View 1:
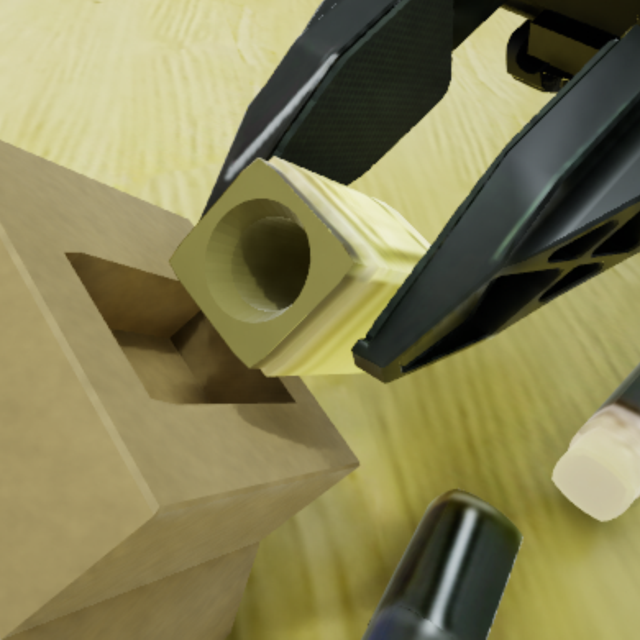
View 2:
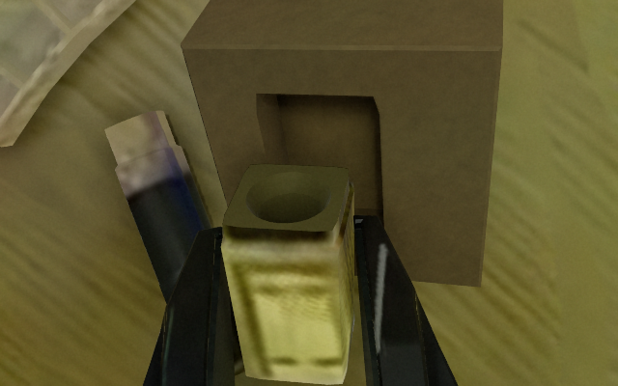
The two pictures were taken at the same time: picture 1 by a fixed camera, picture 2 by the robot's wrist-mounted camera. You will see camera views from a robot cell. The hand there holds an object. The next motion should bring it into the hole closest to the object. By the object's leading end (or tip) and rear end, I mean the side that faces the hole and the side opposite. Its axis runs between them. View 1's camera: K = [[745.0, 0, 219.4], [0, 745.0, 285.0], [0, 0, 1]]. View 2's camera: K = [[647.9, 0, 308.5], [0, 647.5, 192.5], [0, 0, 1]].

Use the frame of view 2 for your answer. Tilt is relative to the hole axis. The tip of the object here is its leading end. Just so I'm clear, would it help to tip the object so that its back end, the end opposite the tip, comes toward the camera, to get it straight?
No
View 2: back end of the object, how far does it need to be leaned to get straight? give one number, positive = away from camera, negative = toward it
+8°
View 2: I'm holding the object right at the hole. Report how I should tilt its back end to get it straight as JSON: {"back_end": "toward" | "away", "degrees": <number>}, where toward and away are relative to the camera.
{"back_end": "away", "degrees": 8}
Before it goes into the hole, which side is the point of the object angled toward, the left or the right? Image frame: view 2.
It's angled toward the left.
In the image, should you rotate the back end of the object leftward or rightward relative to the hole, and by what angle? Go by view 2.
Leftward, 2°
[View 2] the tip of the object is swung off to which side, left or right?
left
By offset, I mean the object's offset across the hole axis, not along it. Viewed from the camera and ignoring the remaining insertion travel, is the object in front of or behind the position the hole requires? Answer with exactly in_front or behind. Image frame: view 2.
behind
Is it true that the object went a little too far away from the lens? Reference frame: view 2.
Yes
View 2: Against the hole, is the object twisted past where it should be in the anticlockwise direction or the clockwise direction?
clockwise
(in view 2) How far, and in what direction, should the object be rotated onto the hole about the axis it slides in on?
2 degrees counterclockwise
